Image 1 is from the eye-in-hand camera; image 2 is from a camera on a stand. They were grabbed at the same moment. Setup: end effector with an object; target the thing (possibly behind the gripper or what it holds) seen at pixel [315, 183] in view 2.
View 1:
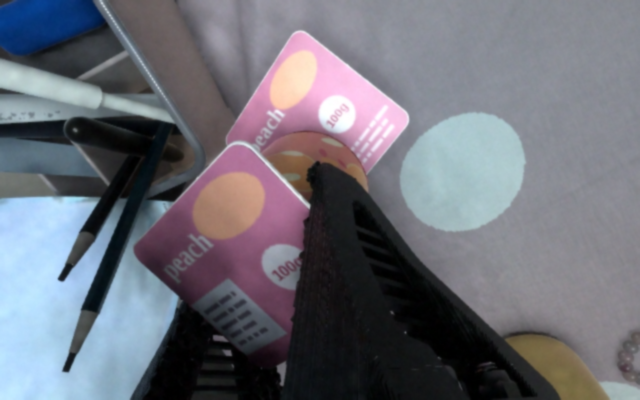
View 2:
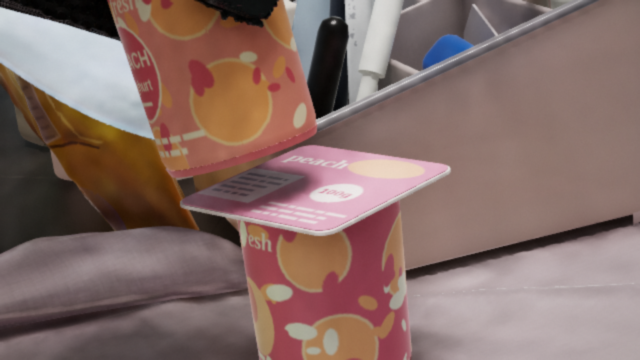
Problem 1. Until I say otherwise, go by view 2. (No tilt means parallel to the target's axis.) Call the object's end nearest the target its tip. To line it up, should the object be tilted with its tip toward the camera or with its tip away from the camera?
Tilt it 10° with its tip away from the camera.
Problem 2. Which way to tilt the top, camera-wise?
Toward the camera.
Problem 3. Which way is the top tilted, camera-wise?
Away from the camera.
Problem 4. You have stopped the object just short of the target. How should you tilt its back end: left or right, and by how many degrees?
Right, 10°
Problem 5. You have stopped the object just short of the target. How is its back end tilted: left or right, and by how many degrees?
Left, 10°
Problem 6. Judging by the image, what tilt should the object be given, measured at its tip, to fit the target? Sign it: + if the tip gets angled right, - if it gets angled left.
-10°
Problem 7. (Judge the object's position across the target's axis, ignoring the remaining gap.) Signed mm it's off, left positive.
20.7 mm
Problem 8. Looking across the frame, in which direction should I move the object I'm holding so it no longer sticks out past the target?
To the right.
